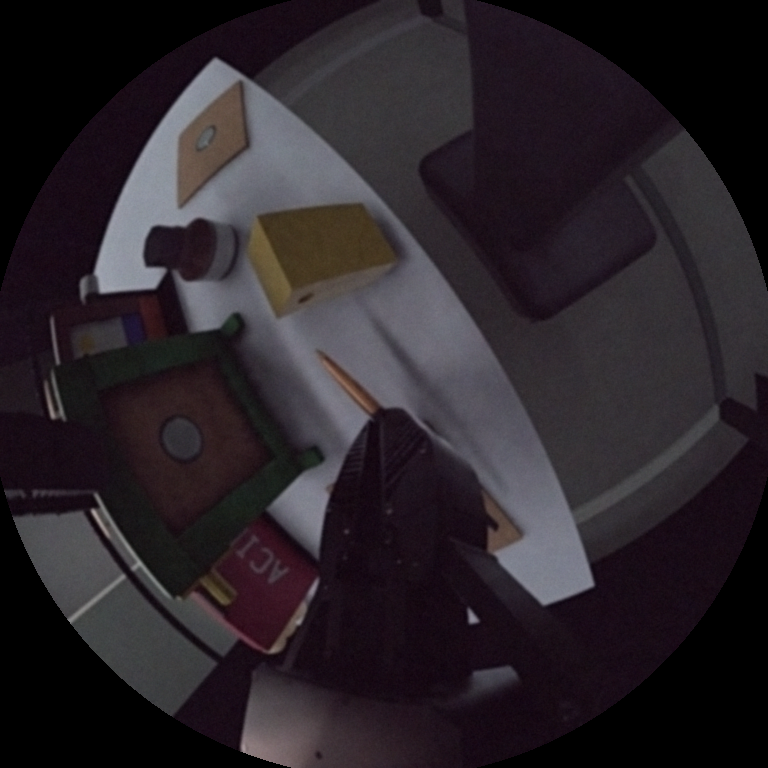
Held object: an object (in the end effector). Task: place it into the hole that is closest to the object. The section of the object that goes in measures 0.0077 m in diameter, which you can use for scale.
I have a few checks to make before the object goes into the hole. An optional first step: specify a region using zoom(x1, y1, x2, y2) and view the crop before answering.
zoom(230, 290, 400, 460)
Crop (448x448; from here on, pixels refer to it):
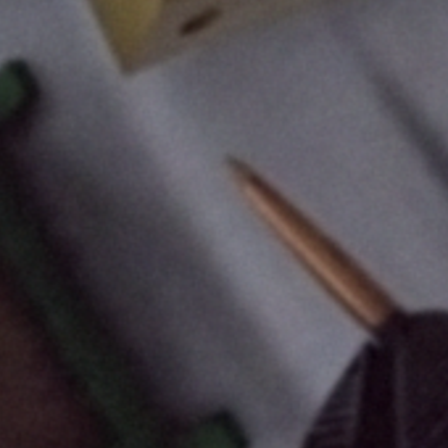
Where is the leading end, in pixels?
(225, 156)
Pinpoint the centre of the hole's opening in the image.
(200, 21)
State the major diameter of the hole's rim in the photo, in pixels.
49 px
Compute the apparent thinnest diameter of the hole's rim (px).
15 px
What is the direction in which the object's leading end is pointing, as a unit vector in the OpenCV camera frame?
[-0.69, -0.71, -0.13]
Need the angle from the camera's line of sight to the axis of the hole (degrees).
72.2 deg
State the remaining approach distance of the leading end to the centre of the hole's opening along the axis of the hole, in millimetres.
22 mm
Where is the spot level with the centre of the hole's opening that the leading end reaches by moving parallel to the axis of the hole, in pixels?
(170, 50)
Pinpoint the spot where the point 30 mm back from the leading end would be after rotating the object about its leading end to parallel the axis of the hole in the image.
(304, 302)
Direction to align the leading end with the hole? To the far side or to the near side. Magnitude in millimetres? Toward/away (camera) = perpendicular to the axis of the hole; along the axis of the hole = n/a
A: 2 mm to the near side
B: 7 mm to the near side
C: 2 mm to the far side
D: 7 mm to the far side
B
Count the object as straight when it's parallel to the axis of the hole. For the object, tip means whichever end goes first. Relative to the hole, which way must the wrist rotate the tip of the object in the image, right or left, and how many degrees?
Right, 15.7 degrees
